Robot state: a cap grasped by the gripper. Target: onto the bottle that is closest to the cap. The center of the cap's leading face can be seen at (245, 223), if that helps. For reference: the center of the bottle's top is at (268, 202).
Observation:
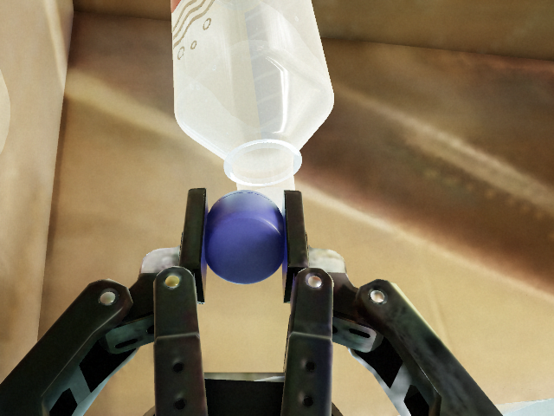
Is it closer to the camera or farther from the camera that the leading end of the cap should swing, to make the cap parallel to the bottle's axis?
closer

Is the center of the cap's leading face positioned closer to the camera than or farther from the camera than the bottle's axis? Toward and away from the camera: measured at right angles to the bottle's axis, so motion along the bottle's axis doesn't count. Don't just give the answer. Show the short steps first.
Leading end at (245, 223), bottle at (268, 202)
Gap along the axis ≈ 11.2 mm
Pushed straight on, it lands at (242, 198)
Its miss has a component of 6.4 px closer to the camera
Scale that way ≈ 1.25 px/mm
Offset = 6.4 / 1.25 = 5.1 mm
Answer: closer

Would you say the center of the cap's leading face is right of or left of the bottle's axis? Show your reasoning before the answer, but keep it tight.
Leading end at (245, 223), bottle at (268, 202)
Gap along the axis ≈ 11.2 mm
Pushed straight on, it lands at (242, 198)
Its miss has a component of 25.3 px left
Scale that way ≈ 2.5 px/mm
Offset = 25.3 / 2.5 = 10.1 mm
Answer: left

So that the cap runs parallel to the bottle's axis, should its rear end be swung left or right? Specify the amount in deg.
2° right

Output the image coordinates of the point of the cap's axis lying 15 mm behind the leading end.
(244, 242)

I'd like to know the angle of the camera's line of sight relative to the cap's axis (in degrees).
25

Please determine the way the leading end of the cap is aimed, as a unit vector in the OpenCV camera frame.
[-0.06, -0.40, 0.92]
